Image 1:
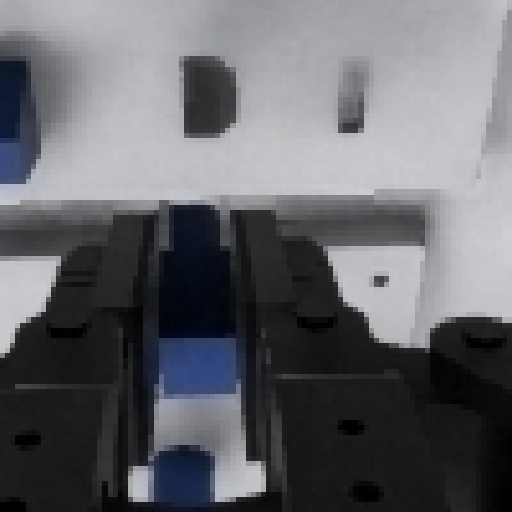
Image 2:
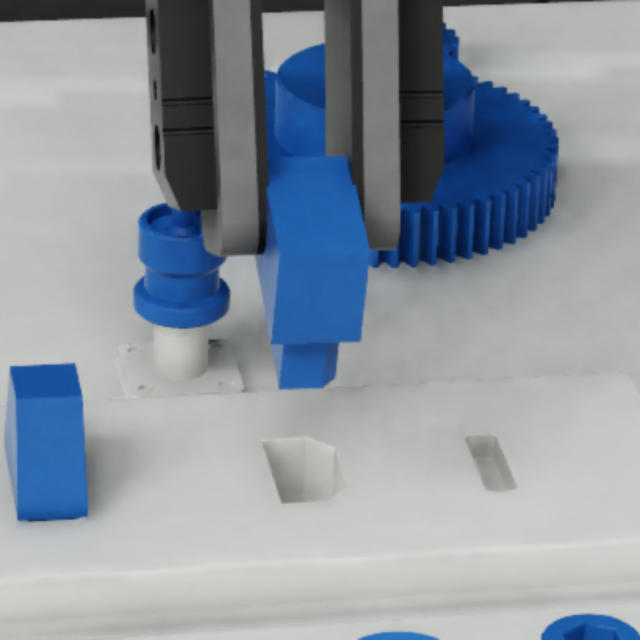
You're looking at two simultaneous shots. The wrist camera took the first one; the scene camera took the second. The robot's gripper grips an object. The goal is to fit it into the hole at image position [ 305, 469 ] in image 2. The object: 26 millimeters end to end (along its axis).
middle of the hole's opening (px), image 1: (209, 99)
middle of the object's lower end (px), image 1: (195, 229)
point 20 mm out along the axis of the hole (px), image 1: (210, 169)
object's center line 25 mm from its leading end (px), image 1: (198, 364)
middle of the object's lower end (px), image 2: (300, 349)
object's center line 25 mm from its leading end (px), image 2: (314, 209)
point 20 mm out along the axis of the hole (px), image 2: (309, 346)
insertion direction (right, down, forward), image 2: [-0.05, 0.91, 0.42]
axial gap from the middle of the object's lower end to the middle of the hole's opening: 24.7 mm
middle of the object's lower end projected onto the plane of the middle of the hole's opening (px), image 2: (295, 504)
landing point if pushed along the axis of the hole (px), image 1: (195, 139)

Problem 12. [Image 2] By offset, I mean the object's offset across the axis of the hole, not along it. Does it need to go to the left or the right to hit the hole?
right

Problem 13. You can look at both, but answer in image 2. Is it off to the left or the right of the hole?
left

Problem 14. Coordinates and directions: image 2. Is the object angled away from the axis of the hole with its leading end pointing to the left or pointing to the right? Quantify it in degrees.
left, 3°

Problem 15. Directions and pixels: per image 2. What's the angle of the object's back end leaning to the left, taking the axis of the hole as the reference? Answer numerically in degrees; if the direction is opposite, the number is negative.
-3

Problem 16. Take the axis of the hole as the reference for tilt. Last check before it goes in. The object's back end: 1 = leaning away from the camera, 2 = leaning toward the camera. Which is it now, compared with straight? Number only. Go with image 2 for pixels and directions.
2

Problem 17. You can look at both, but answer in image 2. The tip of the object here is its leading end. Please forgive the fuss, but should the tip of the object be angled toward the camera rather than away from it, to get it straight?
Yes

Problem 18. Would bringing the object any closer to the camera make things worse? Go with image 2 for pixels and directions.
Yes

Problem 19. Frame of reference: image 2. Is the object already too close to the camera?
Yes
